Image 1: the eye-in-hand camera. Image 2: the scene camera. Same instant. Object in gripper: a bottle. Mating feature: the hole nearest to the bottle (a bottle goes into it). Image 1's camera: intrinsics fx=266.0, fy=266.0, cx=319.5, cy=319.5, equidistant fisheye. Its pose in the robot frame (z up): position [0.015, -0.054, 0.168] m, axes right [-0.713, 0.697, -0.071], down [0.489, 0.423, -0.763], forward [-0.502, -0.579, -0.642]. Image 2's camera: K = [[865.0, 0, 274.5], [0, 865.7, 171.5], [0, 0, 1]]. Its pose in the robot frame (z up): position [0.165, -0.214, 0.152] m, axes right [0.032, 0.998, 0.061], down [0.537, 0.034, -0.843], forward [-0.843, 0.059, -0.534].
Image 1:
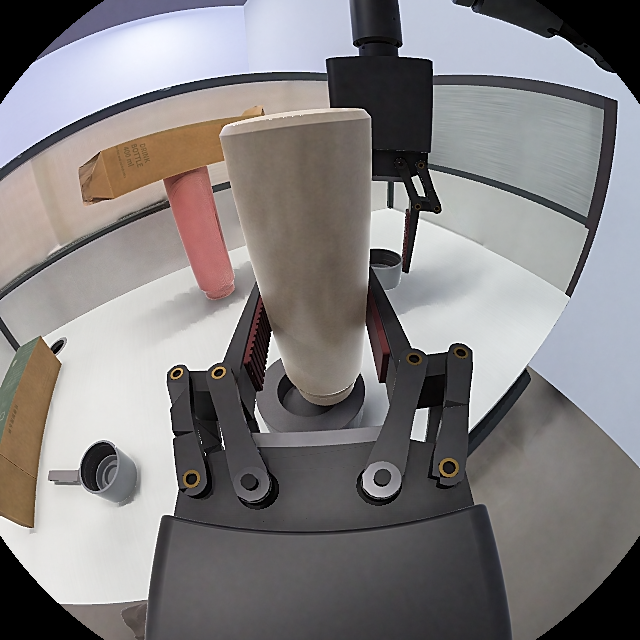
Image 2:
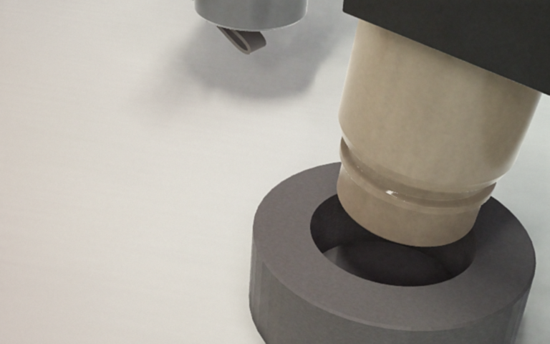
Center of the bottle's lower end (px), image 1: (325, 379)
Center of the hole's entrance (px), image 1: (309, 388)
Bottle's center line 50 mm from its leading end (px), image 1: (321, 342)
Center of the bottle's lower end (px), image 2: (405, 199)
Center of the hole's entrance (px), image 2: (393, 232)
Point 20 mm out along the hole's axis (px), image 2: (401, 180)
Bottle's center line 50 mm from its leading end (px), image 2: (445, 70)
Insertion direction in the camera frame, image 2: [-0.06, 0.84, 0.53]
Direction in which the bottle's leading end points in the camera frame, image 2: [-0.14, 0.79, 0.60]
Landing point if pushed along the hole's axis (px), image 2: (404, 209)
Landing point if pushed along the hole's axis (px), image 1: (325, 382)
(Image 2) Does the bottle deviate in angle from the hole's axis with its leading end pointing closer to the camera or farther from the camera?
Farther
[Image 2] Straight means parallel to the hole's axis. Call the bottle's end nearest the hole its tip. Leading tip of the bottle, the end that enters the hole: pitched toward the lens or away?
Away
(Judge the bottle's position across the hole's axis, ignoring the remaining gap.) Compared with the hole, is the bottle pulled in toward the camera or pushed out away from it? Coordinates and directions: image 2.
Pushed out
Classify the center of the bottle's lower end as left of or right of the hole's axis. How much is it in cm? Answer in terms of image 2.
Right, 0.23 cm
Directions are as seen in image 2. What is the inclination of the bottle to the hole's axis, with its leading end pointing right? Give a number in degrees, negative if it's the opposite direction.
-6
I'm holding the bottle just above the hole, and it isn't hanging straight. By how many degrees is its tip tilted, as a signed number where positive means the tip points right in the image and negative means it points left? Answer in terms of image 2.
-6°
